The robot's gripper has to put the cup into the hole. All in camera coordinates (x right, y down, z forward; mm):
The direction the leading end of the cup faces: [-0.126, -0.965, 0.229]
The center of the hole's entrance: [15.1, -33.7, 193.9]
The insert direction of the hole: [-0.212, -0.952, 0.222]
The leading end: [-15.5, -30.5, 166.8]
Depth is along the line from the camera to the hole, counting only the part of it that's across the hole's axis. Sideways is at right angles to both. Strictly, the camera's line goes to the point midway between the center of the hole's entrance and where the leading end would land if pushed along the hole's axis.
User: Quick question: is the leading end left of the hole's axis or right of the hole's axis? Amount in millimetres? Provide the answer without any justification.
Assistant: Left, 29.4 mm

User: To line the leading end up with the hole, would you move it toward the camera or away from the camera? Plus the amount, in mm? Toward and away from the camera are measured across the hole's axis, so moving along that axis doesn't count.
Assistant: Away, 28.4 mm

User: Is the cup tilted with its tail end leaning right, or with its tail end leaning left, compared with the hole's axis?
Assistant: Left

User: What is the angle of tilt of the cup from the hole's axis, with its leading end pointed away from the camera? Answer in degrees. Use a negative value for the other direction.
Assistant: +1
